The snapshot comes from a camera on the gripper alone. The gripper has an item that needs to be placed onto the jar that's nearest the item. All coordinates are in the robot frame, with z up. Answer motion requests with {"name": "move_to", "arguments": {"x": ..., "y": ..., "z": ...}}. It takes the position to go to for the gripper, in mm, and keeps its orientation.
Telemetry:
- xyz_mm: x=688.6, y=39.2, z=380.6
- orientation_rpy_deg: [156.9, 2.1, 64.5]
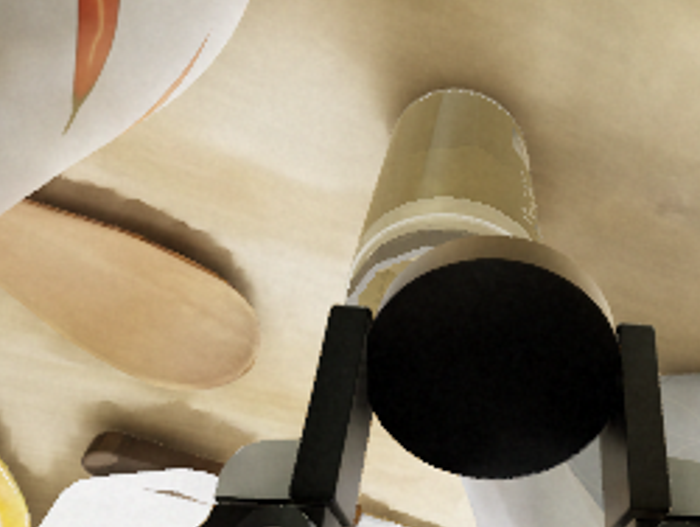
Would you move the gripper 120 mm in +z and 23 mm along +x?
{"name": "move_to", "arguments": {"x": 711.6, "y": 39.2, "z": 500.6}}

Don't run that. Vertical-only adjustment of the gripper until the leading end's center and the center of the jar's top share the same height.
{"name": "move_to", "arguments": {"x": 688.6, "y": 39.2, "z": 374.3}}
